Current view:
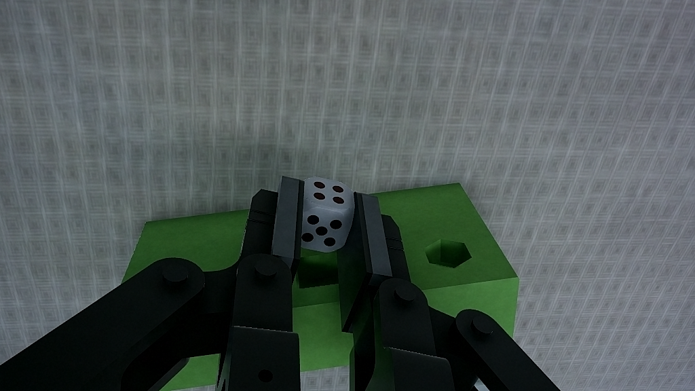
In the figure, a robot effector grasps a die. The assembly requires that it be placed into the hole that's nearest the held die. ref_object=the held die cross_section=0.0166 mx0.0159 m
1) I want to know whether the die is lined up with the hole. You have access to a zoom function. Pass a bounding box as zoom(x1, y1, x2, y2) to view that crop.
zoom(230, 130, 420, 320)
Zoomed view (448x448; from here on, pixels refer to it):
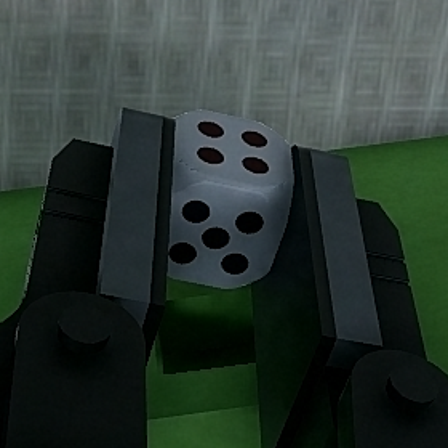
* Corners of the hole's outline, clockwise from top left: (153, 302), (270, 286), (283, 358), (156, 375)
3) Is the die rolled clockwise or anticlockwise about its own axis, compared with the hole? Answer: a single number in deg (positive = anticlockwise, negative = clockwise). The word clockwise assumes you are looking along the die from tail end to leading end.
-4
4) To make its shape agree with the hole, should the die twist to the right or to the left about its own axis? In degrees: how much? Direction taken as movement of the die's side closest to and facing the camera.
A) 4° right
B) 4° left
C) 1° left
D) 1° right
A
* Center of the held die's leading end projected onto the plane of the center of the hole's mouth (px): (212, 346)
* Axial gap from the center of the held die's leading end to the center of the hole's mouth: 16.5 mm
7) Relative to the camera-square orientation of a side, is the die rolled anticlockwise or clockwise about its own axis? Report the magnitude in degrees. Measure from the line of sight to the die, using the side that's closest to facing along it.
11° anticlockwise
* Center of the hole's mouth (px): (216, 329)
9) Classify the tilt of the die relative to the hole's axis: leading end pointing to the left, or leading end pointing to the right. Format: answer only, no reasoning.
Left
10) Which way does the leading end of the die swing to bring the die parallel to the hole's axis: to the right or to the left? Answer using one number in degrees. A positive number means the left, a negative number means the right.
-20
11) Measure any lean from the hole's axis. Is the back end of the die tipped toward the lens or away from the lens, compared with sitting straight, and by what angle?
Toward the lens, 7°
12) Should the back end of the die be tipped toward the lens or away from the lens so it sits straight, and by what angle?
Away from the lens, 7°
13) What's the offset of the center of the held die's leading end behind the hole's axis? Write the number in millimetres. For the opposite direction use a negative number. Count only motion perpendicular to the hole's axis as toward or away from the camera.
-3.6
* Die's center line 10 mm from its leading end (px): (219, 188)
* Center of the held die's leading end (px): (199, 247)
